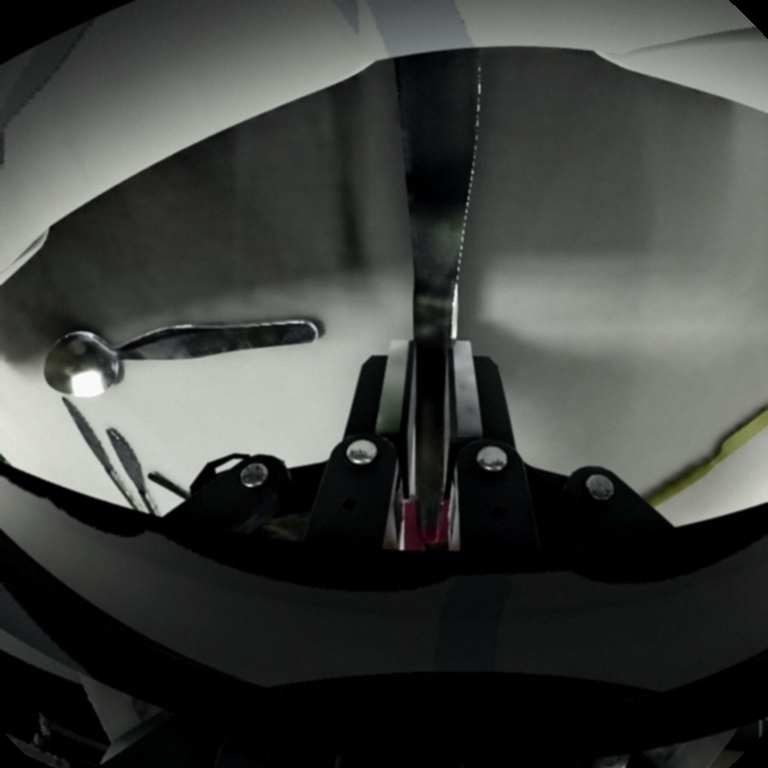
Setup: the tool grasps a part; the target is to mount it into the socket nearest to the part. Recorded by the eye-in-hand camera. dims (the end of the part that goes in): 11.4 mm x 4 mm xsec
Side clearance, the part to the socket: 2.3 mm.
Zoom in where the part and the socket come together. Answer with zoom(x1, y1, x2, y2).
zoom(370, 480, 470, 580)
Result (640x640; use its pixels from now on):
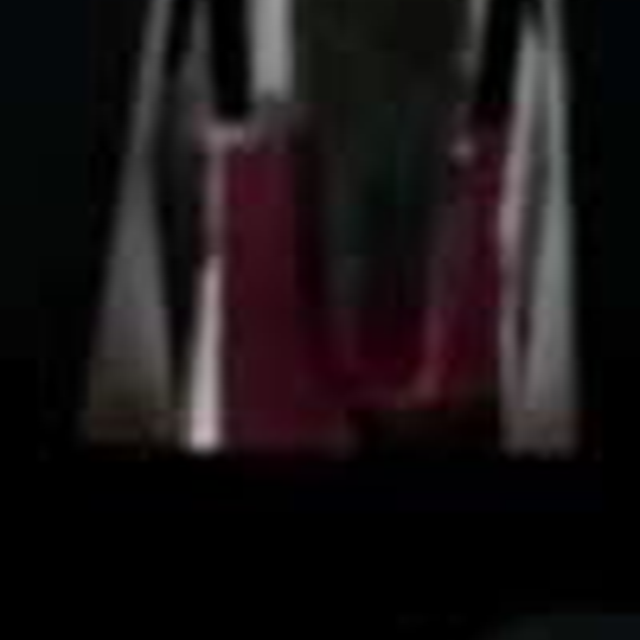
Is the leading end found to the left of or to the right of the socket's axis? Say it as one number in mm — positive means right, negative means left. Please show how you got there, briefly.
Leading end at [375, 372], socket at [441, 447]
Gap along the axis ≈ 9.6 mm
Pushed straight in, it lands at [388, 420]
Its miss has a component of 44.7 px left
Scale that way ≈ 13.03 px/mm
Offset = 44.7 / 13.03 = 3.4 mm
=> -3.4
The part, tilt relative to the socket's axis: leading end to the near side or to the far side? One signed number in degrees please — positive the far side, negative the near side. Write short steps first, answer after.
If it were straight, the part would be seen about 24° from end-on
It's seen about 28° from end-on
Its back end leans 28 - 24 = 4° to the far side, so its leading end points to the near side
=> -4
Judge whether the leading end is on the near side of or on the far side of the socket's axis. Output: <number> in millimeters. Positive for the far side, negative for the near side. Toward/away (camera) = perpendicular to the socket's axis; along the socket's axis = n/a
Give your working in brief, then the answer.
Leading end at [375, 372], socket at [441, 447]
Gap along the axis ≈ 9.6 mm
Pushed straight in, it lands at [388, 420]
Its miss has a component of 39.6 px to the far side
Scale that way ≈ 11.58 px/mm
Offset = 39.6 / 11.58 = 3.4 mm
=> 3.4
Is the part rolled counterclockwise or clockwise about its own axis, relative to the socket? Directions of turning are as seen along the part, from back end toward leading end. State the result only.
Clockwise
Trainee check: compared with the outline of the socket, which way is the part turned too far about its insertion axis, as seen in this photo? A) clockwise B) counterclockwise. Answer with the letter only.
A
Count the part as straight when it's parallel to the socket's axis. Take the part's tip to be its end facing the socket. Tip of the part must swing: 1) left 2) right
2
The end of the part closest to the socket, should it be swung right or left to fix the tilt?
It should be swung right.
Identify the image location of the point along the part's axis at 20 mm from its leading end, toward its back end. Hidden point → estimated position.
[384, 235]
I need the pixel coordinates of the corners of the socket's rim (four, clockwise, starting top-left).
[337, 407], [541, 389], [548, 489], [338, 507]
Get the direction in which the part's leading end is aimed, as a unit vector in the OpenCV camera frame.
[0.07, 0.80, 0.60]
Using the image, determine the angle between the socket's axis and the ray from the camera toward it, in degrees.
22
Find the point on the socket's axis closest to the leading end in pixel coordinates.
[430, 401]
